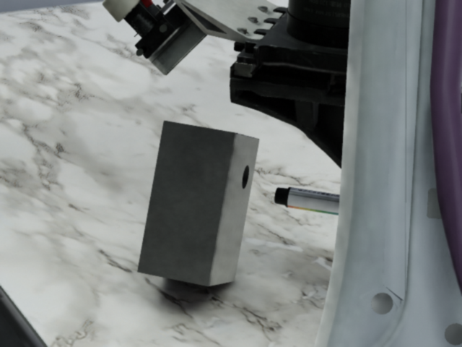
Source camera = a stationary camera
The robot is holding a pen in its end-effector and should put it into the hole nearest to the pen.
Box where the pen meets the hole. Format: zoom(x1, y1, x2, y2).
zoom(180, 90, 340, 250)
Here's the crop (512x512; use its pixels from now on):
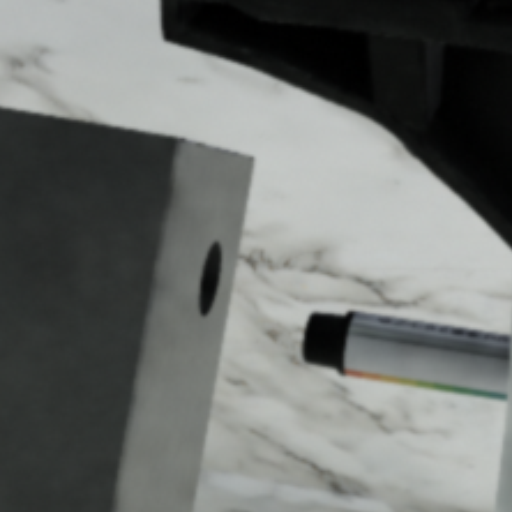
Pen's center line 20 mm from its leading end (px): x=424, y=355
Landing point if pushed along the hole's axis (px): x=199, y=317
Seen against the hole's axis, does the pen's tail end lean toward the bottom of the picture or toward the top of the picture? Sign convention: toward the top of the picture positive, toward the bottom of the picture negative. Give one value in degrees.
1
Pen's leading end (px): x=308, y=337
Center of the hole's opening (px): x=210, y=278
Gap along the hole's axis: 19.2 mm
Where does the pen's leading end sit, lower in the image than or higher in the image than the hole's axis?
Lower
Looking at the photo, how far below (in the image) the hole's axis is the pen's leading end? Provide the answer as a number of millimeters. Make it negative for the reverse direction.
6.8
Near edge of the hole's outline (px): x=201, y=277
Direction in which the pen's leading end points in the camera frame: [-0.96, -0.15, 0.25]
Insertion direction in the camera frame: [-0.95, -0.17, 0.24]
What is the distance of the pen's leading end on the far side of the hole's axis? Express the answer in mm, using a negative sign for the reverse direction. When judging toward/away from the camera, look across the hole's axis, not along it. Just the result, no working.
-3.2
